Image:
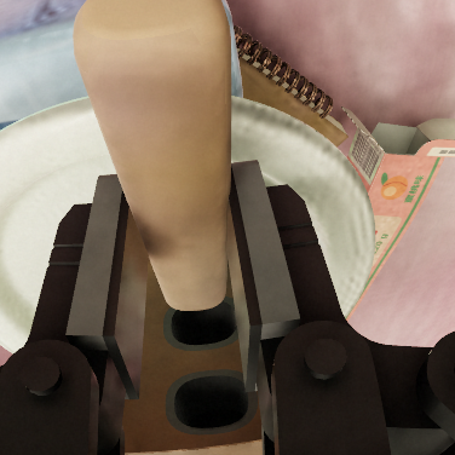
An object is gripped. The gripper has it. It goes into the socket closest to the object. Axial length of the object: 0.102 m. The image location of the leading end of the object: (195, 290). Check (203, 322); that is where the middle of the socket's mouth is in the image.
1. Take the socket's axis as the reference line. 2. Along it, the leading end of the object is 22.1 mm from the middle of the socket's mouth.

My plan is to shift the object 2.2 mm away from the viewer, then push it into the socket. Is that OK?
No. Swing the object's back end 20° away from the viewer, pivoting on its leading end. Then make that move, and push it straight in.
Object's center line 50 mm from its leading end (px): (183, 218)
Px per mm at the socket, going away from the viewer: 2.5
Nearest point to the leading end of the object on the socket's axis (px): (195, 283)
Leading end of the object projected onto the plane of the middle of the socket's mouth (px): (203, 328)
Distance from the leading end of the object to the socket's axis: 2.3 mm
